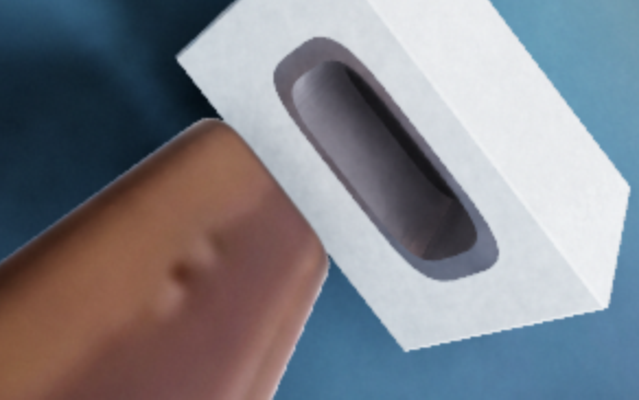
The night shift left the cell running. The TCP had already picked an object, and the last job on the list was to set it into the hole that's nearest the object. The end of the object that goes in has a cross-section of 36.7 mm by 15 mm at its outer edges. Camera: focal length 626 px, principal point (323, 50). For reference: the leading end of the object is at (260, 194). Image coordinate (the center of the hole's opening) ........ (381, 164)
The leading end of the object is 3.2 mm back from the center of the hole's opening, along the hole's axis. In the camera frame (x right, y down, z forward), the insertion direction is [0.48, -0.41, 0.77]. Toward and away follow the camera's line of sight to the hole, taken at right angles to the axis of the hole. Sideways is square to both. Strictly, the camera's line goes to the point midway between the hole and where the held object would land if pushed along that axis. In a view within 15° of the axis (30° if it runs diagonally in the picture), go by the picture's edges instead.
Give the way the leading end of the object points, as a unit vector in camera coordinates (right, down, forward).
[0.34, -0.32, 0.88]
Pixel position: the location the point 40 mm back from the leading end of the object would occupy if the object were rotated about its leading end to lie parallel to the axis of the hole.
(89, 371)
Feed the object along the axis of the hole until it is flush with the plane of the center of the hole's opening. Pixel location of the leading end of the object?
(270, 184)
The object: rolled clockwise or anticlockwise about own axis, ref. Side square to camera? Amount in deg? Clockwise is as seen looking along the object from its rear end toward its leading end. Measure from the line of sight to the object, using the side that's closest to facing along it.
clockwise, 17°
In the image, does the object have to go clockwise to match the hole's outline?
No.
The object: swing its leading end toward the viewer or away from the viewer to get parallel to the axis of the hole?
toward
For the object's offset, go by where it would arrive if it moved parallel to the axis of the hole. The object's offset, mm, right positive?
-12 mm
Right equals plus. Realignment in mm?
12 mm
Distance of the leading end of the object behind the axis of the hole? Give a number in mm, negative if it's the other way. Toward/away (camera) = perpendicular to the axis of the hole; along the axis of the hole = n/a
22
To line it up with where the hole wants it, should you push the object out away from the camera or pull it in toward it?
Pull in
